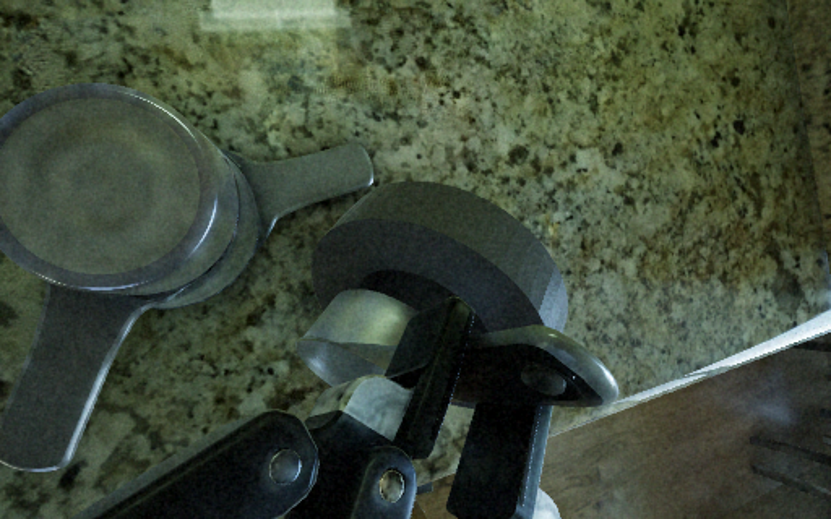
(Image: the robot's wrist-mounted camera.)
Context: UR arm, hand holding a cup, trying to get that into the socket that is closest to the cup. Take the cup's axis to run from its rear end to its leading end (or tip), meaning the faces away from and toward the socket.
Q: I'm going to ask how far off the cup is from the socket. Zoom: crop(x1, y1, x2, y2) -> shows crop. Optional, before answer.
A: crop(290, 110, 590, 410)
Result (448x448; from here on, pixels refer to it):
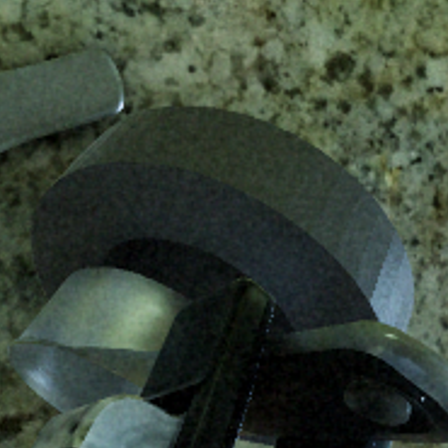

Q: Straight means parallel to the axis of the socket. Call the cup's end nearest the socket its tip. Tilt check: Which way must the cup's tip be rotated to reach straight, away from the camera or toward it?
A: The tip must be rotated 9° away from the camera.

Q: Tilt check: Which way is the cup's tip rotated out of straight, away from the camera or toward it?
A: The tip is rotated 9° toward the camera.

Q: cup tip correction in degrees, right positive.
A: 4

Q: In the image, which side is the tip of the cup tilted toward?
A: Left
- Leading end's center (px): [155, 326]
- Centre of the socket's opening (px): [191, 325]
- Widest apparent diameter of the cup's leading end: 198 px
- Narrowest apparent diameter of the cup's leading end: 78 px
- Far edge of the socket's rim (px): [161, 371]
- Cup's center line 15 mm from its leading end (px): [129, 373]
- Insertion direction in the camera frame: [0.44, -0.62, 0.65]
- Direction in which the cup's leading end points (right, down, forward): [0.42, -0.73, 0.53]
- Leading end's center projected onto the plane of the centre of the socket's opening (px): [165, 310]
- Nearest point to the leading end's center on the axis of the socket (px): [181, 342]
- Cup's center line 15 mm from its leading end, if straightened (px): [127, 368]
